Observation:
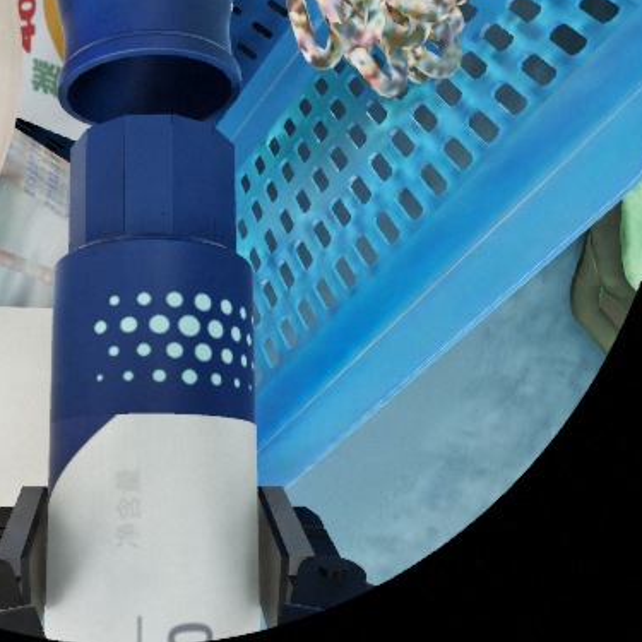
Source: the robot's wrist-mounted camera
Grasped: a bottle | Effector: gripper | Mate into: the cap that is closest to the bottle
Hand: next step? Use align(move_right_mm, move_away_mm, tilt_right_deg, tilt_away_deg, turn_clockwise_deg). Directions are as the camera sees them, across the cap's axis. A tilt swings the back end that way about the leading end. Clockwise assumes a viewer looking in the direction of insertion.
align(-0.1, 4.5, 3, 7, 0)
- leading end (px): (153, 156)
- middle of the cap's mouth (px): (149, 96)
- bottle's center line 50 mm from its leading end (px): (152, 349)
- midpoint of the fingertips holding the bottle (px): (152, 531)
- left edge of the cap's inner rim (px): (66, 101)
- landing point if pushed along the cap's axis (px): (149, 88)
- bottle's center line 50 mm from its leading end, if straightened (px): (163, 353)
